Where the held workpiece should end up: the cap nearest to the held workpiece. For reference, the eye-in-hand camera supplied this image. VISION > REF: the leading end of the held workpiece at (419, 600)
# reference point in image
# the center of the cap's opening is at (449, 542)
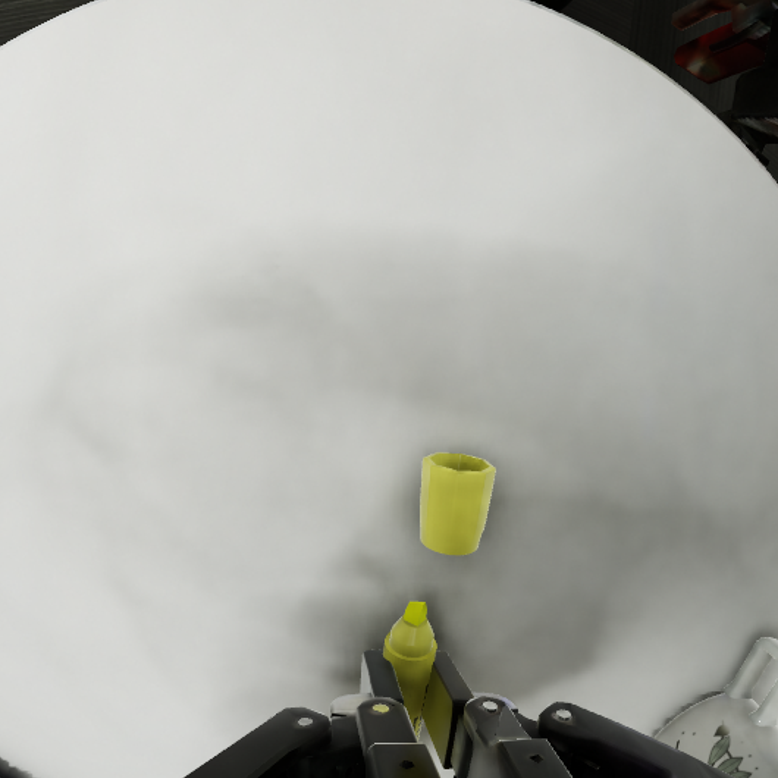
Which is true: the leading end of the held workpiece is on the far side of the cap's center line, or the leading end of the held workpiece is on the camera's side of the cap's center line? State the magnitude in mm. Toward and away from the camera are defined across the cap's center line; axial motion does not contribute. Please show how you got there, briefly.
Leading end at (419, 600), cap at (449, 542)
Gap along the axis ≈ 16.3 mm
Pushed straight in, it lands at (425, 548)
Its miss has a component of 9.3 px towards the camera
Scale that way ≈ 1.55 px/mm
Offset = 9.3 / 1.55 = 6.0 mm
Final answer: 6.0 mm to the camera's side
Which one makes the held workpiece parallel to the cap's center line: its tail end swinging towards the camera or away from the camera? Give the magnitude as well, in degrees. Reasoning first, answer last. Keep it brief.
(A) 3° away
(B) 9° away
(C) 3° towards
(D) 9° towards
Leading end at (419, 600)
30 mm back along its center line: (406, 678)
If it were straight, that would be at (407, 681)
The difference has a component of 3.1 px away from the camera
At about 2.02 px/mm, that's 3.1 / 2.02 = 1.5 mm
Its tail end leans asin(1.5 / 30) = 3° that way, so its leading end points towards the camera
Final answer: C
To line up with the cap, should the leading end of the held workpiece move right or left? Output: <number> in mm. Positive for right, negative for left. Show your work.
Leading end at (419, 600), cap at (449, 542)
Gap along the axis ≈ 16.3 mm
Pushed straight in, it lands at (425, 548)
Its miss has a component of 22.2 px left
Scale that way ≈ 3.66 px/mm
Offset = 22.2 / 3.66 = 6.1 mm
Final answer: 6.1
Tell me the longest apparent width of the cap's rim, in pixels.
53
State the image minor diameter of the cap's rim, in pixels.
22
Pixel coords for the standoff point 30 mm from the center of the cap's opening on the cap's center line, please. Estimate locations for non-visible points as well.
(435, 631)
